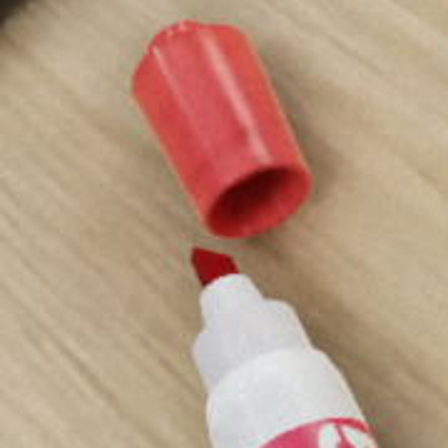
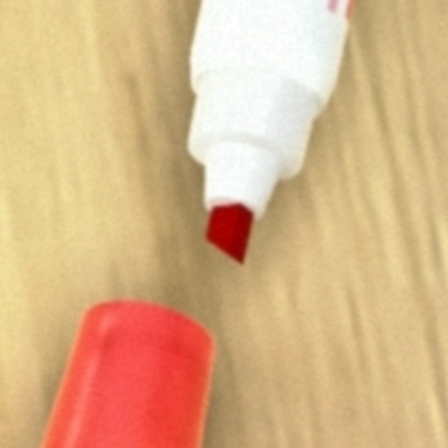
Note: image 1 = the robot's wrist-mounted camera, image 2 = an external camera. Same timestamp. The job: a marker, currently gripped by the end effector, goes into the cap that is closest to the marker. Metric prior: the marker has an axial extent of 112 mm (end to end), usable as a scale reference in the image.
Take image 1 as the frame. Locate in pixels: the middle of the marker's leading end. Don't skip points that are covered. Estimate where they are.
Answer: (201, 251)
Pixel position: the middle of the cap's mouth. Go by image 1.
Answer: (258, 202)
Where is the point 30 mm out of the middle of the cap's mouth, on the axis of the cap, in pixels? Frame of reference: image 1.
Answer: (355, 398)
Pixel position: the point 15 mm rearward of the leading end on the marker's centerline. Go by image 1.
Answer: (244, 349)
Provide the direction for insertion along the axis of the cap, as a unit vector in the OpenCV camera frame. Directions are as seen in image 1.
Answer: [-0.40, -0.74, 0.55]
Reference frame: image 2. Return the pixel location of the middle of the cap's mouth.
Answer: (149, 332)
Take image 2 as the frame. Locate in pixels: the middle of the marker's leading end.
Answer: (227, 262)
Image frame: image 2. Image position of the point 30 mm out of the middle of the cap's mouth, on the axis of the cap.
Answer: (202, 97)
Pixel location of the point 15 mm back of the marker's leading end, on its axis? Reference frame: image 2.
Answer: (253, 139)
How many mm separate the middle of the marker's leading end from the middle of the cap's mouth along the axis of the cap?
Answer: 6.4 mm
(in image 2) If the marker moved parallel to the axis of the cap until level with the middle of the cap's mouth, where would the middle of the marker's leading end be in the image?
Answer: (216, 314)
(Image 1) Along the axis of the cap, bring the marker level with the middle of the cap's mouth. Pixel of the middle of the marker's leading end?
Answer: (182, 211)
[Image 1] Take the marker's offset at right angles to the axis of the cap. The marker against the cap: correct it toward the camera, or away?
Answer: away
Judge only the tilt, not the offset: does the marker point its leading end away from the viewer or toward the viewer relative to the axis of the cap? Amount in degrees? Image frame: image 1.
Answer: 3° away
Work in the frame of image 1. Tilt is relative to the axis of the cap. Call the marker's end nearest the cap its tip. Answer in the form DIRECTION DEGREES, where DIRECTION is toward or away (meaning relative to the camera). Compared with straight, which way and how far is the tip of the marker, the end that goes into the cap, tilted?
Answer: away 3
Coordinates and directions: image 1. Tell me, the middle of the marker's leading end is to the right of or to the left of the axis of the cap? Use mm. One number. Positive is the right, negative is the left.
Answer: -9.0
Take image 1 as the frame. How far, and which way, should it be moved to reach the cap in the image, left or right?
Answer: 9.0 mm right
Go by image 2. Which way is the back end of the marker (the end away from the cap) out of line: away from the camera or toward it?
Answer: Toward it
